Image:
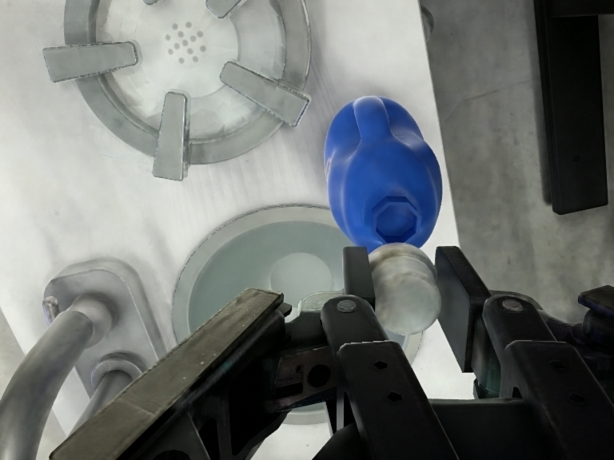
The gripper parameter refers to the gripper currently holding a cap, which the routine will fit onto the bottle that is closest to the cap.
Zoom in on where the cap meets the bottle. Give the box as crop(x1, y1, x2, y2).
crop(250, 180, 470, 400)
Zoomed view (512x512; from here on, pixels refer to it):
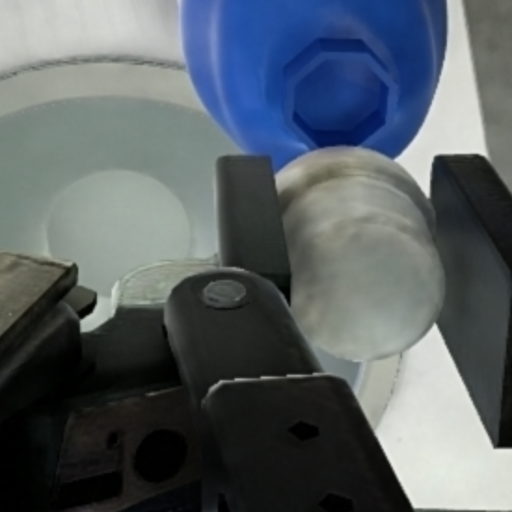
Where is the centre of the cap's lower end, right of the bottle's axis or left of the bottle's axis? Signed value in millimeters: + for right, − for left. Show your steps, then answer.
Leading end at (340, 229), bottle at (340, 104)
Gap along the axis ≈ 40.5 mm
Pushed straight on, it lands at (310, 125)
Its miss has a component of 35.2 px left
Scale that way ≈ 5.97 px/mm
Offset = 35.2 / 5.97 = 5.9 mm
Answer: -5.9
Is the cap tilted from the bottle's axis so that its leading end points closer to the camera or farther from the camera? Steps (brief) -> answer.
If it were straight, the cap would be seen about 27° from end-on
It's seen about 20° from end-on
Its back end leans 27 - 20 = 7° closer to the camera, so its leading end points farther from the camera
Answer: Farther
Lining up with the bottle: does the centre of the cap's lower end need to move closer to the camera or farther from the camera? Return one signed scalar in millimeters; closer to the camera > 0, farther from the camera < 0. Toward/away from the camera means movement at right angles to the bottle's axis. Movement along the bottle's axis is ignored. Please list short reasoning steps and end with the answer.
Leading end at (340, 229), bottle at (340, 104)
Gap along the axis ≈ 40.5 mm
Pushed straight on, it lands at (310, 125)
Its miss has a component of 10.1 px farther from the camera
Scale that way ≈ 5.47 px/mm
Offset = 10.1 / 5.47 = 1.8 mm
Answer: +1.8
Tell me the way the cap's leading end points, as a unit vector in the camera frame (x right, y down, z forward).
[0.02, -0.23, 0.97]
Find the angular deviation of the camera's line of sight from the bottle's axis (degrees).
22
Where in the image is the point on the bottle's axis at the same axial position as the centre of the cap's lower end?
(377, 206)
